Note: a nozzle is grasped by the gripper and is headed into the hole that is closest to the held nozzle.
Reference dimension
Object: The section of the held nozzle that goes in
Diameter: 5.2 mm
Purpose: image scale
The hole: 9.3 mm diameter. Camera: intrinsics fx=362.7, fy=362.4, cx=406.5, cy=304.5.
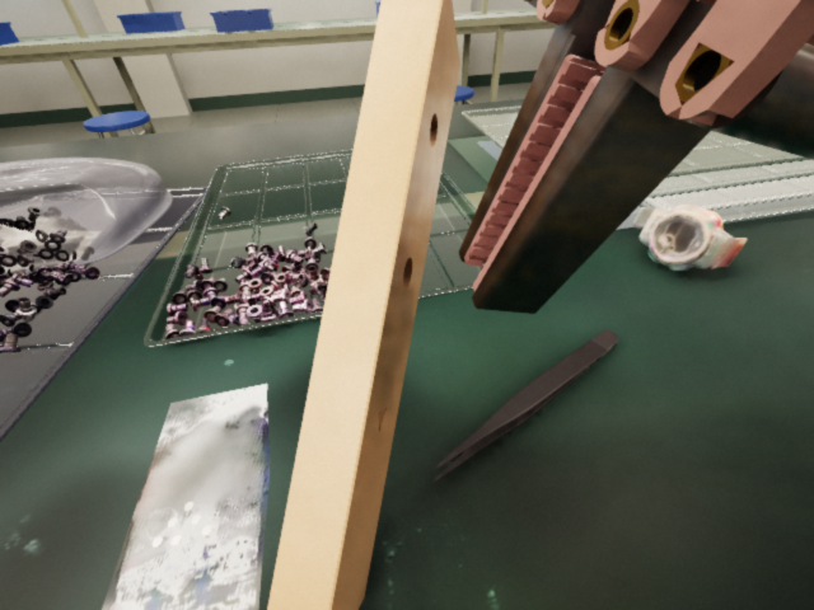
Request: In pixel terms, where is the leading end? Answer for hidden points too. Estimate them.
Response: [481, 269]

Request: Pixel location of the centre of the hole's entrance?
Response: [408, 272]

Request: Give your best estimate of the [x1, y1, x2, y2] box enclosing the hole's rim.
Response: [403, 256, 412, 288]

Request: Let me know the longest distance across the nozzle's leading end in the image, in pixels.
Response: 17 px

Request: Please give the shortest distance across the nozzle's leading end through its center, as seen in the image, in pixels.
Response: 0 px

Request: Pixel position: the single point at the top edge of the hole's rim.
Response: [410, 256]

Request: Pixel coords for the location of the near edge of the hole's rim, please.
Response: [403, 272]

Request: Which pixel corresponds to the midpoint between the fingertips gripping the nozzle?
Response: [500, 274]

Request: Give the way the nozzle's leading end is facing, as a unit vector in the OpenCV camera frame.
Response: [-0.96, -0.17, 0.21]

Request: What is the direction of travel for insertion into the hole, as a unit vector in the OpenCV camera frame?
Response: [-0.96, -0.17, 0.24]

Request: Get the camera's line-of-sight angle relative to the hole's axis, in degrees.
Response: 75.4°

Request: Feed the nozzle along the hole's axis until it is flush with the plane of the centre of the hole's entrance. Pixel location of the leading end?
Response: [416, 260]

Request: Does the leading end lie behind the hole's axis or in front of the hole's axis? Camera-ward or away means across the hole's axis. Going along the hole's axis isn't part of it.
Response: Behind

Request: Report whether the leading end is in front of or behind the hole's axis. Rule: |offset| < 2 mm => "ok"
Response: Behind

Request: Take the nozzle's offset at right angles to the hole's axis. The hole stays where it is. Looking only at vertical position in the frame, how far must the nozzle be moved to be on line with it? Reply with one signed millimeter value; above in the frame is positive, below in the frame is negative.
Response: -4.1 mm

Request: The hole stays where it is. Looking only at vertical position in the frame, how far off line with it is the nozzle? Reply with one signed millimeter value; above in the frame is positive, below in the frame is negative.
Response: +4.1 mm
